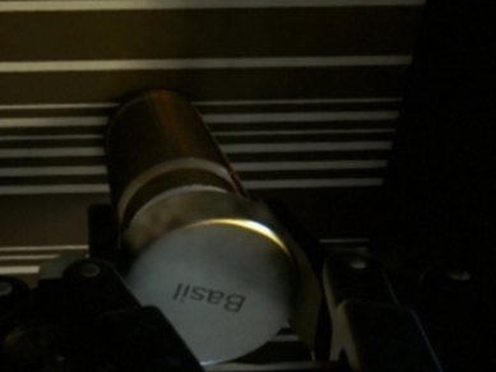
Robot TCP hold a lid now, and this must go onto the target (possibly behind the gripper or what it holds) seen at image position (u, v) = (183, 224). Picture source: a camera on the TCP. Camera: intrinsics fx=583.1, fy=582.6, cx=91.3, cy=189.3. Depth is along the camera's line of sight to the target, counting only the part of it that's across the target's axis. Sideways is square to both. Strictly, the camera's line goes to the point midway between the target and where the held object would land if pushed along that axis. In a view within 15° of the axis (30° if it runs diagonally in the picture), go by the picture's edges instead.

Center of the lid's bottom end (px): [198, 264]
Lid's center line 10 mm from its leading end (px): [205, 288]
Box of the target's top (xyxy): [116, 162, 250, 280]
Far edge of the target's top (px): [202, 276]
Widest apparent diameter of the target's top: 136 px
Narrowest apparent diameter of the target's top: 115 px
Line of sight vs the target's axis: 32 deg
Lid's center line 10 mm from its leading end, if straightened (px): [206, 287]
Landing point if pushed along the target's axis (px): [177, 204]

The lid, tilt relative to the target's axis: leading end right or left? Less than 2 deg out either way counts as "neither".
neither

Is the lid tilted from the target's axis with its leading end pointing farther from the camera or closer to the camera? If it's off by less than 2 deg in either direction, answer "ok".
ok

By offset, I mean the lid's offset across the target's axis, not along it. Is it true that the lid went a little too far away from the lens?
No

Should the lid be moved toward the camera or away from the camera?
away from the camera
